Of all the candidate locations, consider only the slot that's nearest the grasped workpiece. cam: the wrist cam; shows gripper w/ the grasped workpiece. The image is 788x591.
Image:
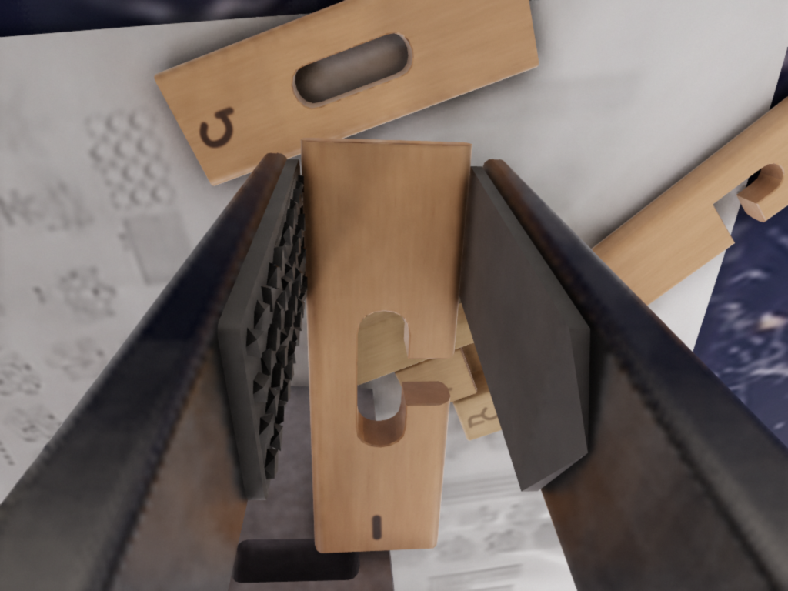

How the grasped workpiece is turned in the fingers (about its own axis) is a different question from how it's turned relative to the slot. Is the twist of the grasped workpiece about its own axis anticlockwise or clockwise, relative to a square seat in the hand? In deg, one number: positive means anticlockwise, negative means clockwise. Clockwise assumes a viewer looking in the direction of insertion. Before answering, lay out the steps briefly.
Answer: Across its leading end, its midline runs from [315, 538] to [436, 533]
Square in the fingers, that would run from [315, 538] to [437, 534]
So it's rolled about 1° anticlockwise
So: 1
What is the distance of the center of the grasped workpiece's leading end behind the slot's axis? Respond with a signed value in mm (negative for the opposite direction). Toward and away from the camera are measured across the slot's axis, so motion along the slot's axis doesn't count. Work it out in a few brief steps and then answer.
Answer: Leading end at [376, 536], slot at [297, 559]
Gap along the axis ≈ 10.5 mm
Pushed straight in, it lands at [371, 563]
Its miss has a component of 3.8 px away from the viewer
Scale that way ≈ 3.89 px/mm
Offset = 3.8 / 3.89 = 1.0 mm
So: 1.0
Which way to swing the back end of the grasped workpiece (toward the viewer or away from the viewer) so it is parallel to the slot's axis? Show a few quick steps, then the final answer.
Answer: If it were straight, the grasped workpiece would be seen about 36° from end-on
It's seen about 42° from end-on
Its back end leans 42 - 36 = 6° away from the viewer, so its leading end points toward the viewer
So: Toward
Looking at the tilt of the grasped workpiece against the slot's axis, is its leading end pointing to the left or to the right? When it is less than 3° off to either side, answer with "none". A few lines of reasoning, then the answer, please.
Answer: Leading end at [376, 536]
50 mm back along its center line: [381, 350]
If it were straight, that would be at [408, 369]
The difference has a component of 26.9 px to the left
At about 5.09 px/mm, that's 26.9 / 5.09 = 5.3 mm
Its back end leans asin(5.3 / 50) = 6° that way, so its leading end points to the right
So: Right
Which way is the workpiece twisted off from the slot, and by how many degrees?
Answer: Clockwise, 2°
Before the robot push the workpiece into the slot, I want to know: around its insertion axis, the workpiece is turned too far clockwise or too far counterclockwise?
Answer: Too far clockwise
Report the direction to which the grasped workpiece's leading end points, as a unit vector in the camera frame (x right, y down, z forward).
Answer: [-0.03, 0.93, 0.36]
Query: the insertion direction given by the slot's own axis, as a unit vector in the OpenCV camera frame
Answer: [-0.14, 0.87, 0.47]
